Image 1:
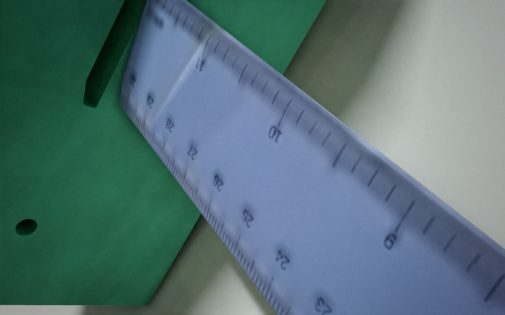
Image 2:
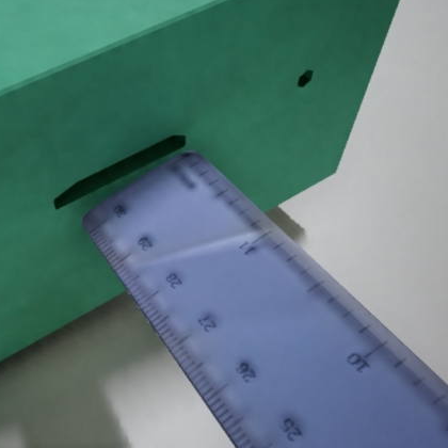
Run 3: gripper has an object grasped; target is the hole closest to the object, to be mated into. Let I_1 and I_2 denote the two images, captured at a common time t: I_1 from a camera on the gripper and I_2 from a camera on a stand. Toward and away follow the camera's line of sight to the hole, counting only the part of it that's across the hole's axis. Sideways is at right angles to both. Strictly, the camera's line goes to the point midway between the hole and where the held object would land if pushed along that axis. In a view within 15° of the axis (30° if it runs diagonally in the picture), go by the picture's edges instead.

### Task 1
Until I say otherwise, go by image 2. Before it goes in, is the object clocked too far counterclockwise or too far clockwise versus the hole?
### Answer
counterclockwise
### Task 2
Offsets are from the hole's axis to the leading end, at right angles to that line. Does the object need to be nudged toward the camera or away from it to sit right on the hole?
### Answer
Toward it
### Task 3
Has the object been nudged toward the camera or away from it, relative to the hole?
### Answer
Away from it
